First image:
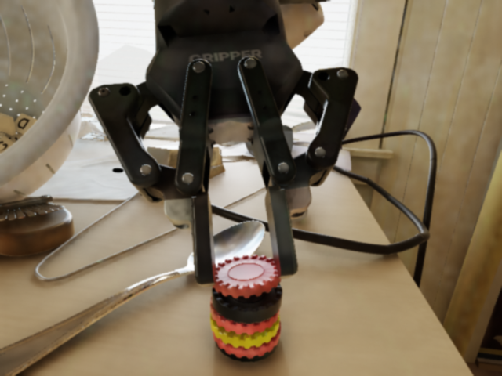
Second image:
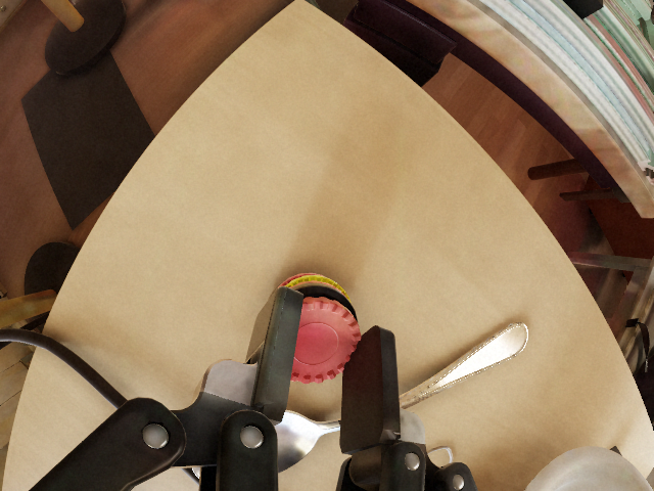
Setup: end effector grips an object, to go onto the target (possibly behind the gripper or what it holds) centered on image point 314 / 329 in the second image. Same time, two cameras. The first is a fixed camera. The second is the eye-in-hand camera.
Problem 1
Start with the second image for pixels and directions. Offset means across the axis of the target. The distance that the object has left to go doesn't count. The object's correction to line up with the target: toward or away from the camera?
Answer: Toward

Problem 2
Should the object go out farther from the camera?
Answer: No

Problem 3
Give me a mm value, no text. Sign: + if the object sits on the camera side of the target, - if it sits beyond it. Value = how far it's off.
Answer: -2.0

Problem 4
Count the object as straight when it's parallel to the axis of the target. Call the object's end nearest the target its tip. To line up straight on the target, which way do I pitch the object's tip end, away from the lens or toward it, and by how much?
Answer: Away from the lens, 10°

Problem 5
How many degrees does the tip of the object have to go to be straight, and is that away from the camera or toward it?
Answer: 10°, away from the camera

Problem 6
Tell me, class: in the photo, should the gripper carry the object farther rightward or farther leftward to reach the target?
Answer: It should carry it farther rightward.

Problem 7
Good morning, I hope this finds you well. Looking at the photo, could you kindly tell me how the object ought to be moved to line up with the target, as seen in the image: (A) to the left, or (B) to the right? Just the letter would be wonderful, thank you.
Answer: B
